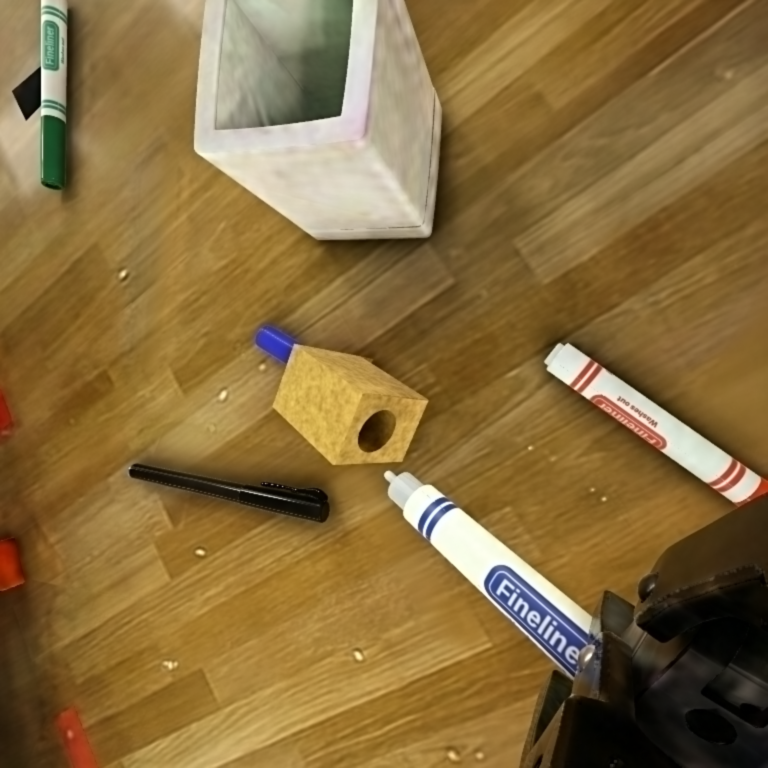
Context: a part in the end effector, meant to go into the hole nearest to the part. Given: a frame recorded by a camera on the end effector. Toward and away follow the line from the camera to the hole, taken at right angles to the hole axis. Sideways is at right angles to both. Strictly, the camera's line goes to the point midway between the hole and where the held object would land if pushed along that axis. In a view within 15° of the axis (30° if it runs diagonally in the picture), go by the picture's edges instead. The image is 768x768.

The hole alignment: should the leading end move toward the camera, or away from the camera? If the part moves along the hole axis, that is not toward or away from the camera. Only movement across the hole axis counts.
Away
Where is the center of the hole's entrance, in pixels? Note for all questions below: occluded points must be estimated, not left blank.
[377, 431]
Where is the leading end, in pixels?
[385, 472]
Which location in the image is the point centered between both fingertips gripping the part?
[620, 669]
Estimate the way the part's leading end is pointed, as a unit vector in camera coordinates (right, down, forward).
[-0.62, -0.42, 0.66]
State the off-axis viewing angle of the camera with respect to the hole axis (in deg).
52 deg
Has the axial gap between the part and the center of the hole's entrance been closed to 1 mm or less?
No
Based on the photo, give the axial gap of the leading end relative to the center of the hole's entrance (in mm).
18 mm
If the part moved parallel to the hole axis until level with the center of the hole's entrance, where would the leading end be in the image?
[356, 446]
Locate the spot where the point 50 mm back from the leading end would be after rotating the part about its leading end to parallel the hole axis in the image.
[495, 567]
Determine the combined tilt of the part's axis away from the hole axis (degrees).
1 deg
